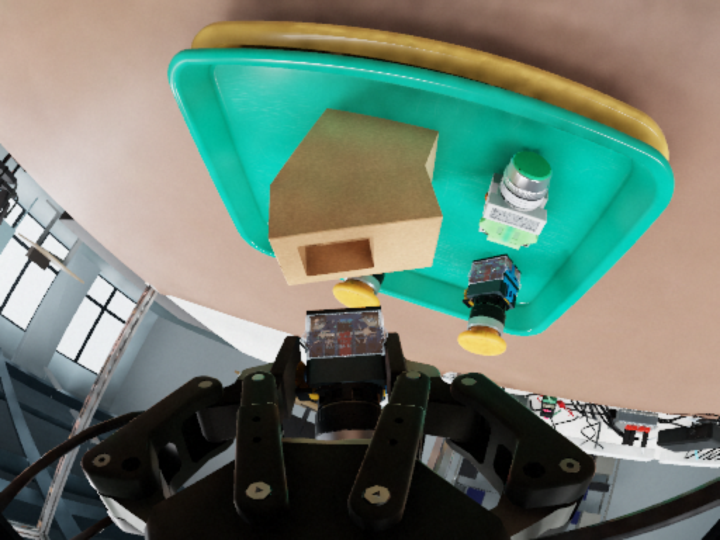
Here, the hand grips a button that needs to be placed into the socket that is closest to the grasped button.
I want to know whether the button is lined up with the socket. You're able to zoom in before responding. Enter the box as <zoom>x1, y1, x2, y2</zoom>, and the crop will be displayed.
<zoom>180, 140, 520, 480</zoom>
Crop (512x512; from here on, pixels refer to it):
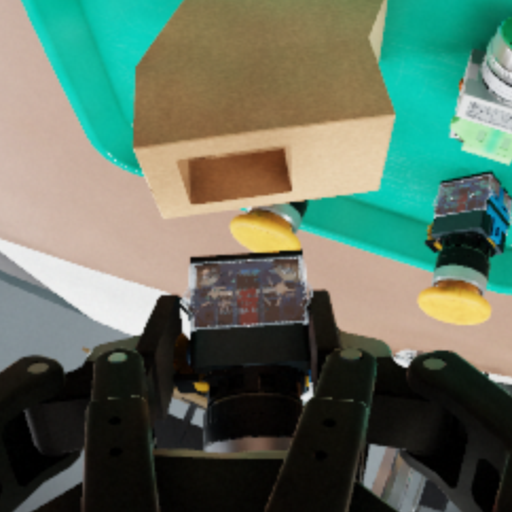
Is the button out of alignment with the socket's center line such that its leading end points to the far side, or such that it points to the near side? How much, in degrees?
far side, 9°
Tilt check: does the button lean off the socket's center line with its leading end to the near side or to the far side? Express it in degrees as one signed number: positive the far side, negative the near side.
9
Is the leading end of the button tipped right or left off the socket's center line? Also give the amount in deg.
right, 4°
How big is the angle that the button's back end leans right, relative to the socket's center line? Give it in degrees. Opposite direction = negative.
-4
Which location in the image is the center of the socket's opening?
(237, 177)
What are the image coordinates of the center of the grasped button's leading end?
(249, 277)
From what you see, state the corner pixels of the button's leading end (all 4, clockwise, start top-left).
(190, 256), (302, 248), (301, 295), (203, 301)
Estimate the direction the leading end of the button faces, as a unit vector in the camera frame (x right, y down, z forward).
[-0.06, -0.77, 0.64]
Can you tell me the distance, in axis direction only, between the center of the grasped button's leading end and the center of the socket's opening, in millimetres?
38.1 mm
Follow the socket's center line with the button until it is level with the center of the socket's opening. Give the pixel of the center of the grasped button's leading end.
(237, 179)
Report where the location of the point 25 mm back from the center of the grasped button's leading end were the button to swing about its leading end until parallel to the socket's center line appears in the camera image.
(258, 351)
